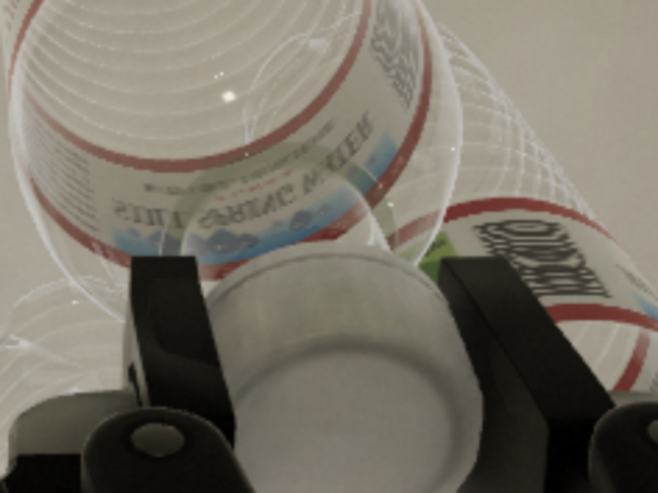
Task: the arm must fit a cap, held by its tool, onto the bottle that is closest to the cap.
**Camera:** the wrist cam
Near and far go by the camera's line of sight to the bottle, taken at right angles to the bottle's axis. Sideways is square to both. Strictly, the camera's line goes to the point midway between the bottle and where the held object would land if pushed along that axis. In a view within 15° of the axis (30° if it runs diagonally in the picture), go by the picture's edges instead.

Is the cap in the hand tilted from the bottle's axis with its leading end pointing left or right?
Right

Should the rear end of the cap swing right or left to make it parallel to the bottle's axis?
Right

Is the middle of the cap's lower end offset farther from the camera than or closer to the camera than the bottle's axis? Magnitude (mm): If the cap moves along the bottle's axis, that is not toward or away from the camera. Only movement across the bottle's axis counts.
Closer, 6.3 mm

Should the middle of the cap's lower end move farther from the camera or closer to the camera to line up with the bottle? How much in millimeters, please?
Farther, 6.3 mm
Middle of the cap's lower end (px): (317, 353)
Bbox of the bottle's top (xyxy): [162, 148, 398, 352]
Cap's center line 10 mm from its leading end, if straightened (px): (340, 413)
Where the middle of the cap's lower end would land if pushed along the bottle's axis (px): (264, 213)
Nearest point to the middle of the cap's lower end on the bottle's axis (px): (334, 398)
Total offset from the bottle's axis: 6.3 mm
